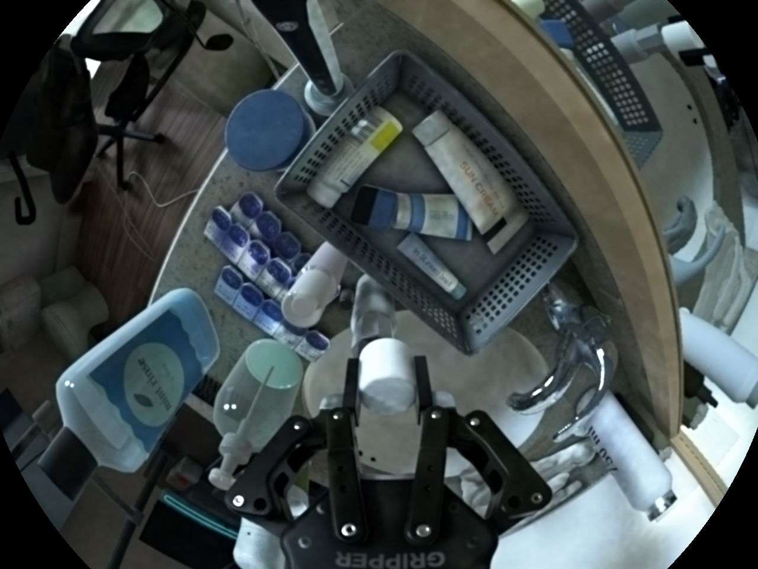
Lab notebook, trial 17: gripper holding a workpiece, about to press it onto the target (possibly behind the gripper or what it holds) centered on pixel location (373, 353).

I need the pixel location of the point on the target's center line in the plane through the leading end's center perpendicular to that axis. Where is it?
(373, 355)
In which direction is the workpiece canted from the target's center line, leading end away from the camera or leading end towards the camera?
Towards
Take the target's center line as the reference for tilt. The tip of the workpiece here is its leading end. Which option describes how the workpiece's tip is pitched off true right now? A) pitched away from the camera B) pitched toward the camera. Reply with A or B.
B
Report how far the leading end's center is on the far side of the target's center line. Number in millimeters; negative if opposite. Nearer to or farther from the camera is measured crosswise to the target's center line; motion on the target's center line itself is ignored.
2.7
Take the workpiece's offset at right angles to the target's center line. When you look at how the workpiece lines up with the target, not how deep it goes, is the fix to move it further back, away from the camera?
No
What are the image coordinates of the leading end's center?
(386, 358)
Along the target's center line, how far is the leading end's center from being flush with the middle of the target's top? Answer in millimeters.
2.9 mm
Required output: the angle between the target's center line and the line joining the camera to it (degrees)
35
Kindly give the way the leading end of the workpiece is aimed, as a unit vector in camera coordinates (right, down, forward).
[0.00, -0.40, 0.92]
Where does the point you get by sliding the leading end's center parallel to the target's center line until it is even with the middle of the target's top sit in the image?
(386, 356)
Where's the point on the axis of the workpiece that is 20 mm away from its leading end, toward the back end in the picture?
(387, 379)
